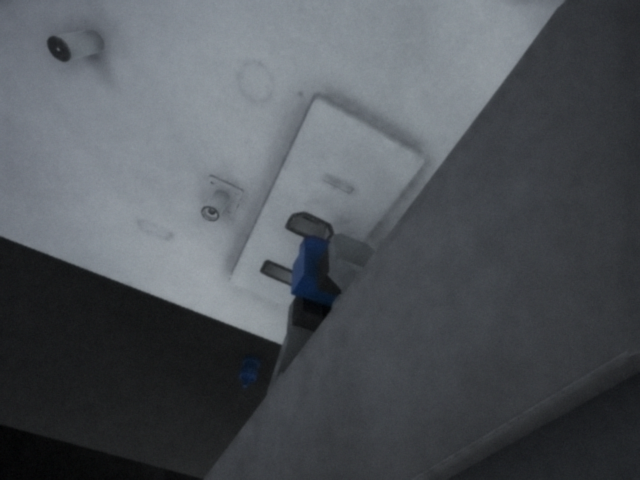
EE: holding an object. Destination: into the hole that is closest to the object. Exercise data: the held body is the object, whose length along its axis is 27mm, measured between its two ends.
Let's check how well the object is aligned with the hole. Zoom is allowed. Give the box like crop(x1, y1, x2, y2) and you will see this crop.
crop(240, 170, 400, 330)
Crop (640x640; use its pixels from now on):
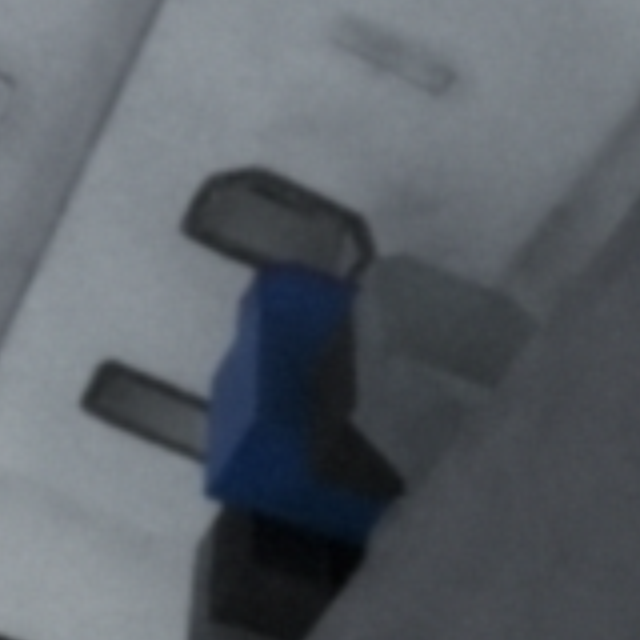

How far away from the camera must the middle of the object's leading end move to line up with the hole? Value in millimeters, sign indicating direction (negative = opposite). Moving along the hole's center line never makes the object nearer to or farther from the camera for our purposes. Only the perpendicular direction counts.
4

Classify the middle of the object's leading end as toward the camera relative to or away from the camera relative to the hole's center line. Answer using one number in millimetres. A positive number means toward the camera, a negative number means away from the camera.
4

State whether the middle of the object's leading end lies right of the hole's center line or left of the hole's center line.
right

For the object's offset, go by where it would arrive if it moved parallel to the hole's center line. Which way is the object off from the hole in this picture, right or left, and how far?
Right, 6 mm

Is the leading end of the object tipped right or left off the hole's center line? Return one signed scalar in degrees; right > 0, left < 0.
-7

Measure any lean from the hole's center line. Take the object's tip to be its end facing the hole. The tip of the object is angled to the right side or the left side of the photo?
It is angled to the left side.
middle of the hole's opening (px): [285, 232]
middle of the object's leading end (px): [327, 303]
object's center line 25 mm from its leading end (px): [330, 477]
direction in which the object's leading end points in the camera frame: [-0.01, -0.65, 0.76]
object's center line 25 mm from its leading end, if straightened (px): [298, 469]
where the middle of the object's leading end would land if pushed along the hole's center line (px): [342, 216]
